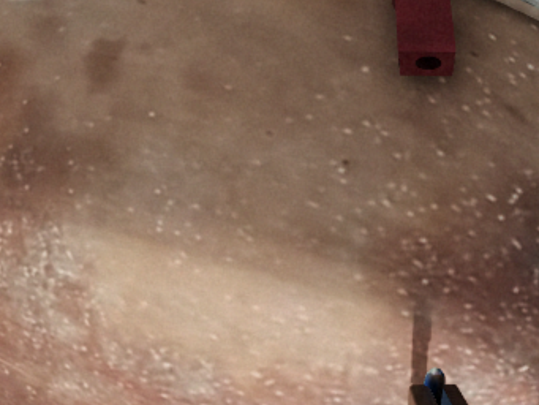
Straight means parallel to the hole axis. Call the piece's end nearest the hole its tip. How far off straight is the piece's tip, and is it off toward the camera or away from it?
28°, toward the camera
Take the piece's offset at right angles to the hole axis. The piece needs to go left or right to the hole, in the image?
Left
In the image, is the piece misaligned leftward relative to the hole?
No
